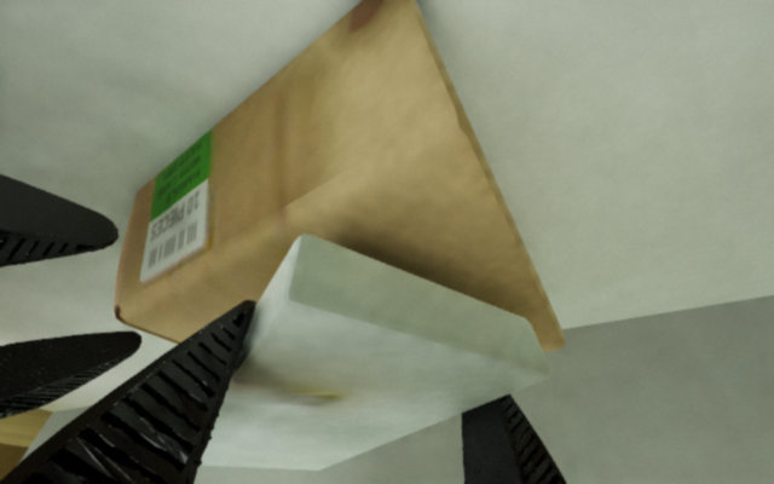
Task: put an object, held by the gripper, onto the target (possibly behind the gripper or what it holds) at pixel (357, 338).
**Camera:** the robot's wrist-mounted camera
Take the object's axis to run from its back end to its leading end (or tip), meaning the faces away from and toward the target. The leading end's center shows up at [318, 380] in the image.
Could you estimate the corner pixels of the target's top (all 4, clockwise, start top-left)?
[115, 323], [459, 136], [564, 350], [325, 401]
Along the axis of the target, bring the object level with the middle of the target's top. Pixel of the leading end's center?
[325, 336]
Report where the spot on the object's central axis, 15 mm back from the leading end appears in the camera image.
[314, 414]
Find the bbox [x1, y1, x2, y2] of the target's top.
[115, 136, 564, 401]
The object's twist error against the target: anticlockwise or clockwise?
The twist error is anticlockwise.
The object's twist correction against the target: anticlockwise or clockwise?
The twist correction is clockwise.
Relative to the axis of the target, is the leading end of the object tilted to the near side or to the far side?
far side
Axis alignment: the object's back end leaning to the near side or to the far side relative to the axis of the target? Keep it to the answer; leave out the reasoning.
near side
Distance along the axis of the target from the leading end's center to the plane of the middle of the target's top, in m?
0.0225 m
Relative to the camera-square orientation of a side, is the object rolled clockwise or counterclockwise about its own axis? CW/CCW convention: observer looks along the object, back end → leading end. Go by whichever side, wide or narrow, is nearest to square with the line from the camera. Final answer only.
clockwise
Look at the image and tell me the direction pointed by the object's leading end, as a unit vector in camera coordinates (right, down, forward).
[-0.04, -0.71, 0.70]
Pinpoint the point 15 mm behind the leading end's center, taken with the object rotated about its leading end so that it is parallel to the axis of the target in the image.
[313, 415]
